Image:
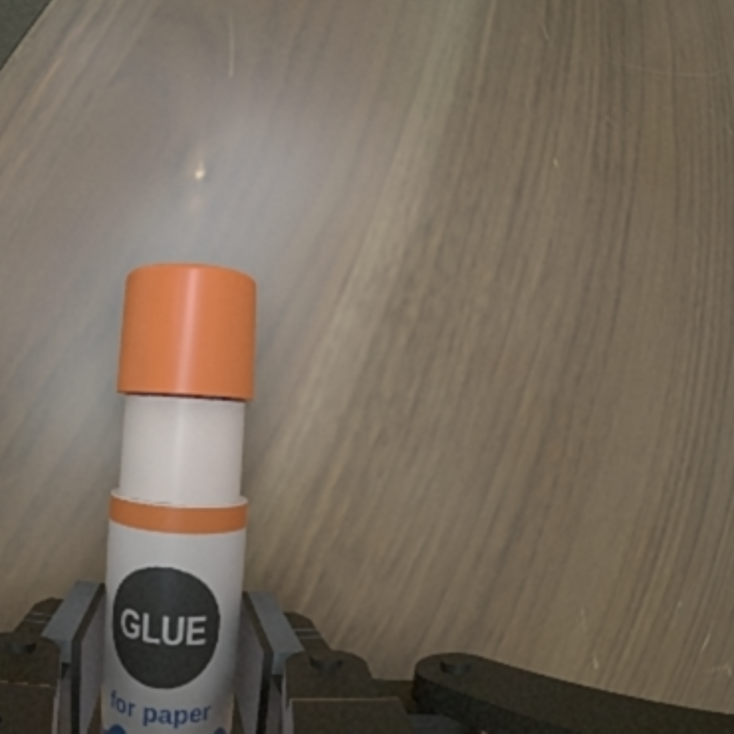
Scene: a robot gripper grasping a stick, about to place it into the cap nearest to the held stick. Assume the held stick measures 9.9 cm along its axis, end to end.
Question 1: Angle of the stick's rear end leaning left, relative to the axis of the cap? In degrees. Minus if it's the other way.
0

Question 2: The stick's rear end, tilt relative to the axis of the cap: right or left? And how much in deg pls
0°
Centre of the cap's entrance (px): (185, 397)
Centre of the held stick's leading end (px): (185, 399)
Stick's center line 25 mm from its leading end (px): (177, 518)
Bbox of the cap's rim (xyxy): [123, 392, 247, 400]
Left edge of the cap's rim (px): (122, 393)
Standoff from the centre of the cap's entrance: 0.6 mm
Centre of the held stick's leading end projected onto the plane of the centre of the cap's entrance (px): (185, 397)
